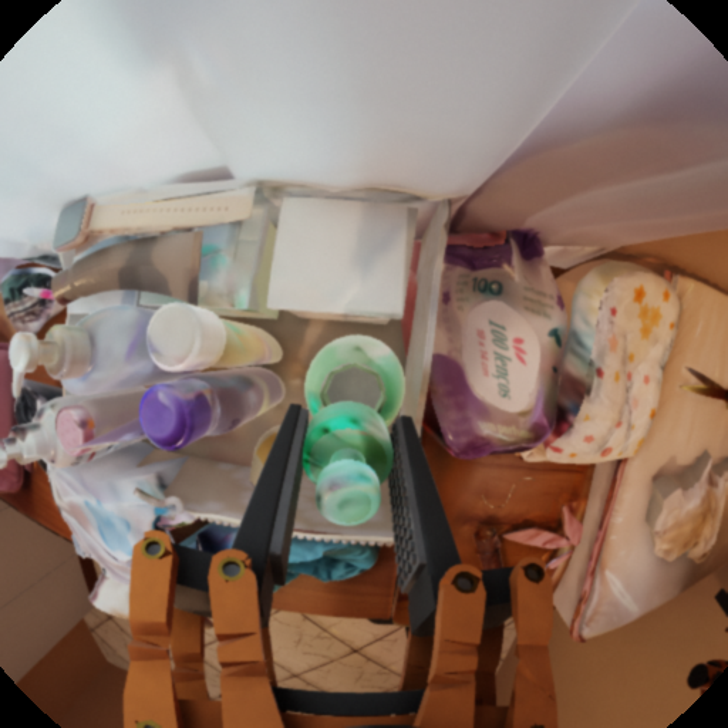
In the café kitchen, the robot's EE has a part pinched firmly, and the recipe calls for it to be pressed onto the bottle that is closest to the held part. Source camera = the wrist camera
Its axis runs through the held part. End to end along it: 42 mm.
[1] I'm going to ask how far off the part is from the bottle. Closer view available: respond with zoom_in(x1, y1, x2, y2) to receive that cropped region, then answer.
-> zoom_in(200, 330, 450, 580)
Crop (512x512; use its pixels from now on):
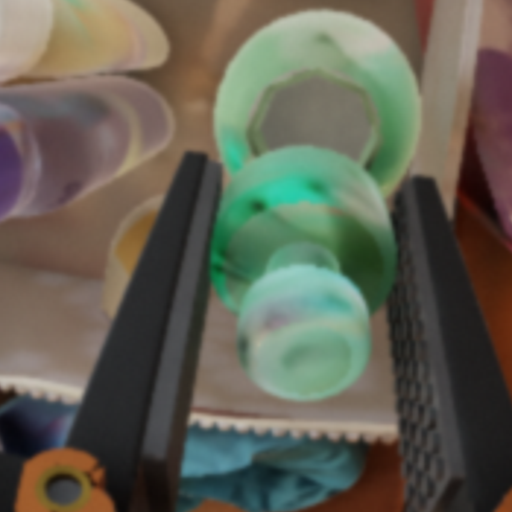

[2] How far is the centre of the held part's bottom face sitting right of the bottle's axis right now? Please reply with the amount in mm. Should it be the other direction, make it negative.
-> -2.3

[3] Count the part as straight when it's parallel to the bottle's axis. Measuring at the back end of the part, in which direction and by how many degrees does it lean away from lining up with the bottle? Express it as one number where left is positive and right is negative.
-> -2.5°

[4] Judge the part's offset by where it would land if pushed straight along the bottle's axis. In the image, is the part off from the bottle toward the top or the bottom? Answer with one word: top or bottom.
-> bottom

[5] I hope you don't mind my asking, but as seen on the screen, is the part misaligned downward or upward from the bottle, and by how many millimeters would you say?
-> Downward, 16.5 mm

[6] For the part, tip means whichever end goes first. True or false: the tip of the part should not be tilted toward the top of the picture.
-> True

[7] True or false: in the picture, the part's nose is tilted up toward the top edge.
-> True

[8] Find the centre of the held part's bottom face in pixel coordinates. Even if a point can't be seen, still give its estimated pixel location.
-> [302, 224]

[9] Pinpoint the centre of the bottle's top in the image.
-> [314, 137]

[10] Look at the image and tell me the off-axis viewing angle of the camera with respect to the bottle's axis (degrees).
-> 7.8

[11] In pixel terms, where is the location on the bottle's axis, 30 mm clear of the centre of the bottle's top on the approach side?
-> [309, 162]

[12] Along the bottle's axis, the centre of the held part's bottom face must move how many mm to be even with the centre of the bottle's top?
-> Unclear from nearly end-on: about 0 to 9 mm. A look from the side would help.

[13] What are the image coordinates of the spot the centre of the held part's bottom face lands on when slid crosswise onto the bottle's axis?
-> [313, 141]

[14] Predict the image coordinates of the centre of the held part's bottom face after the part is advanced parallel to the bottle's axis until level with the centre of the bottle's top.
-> [304, 215]
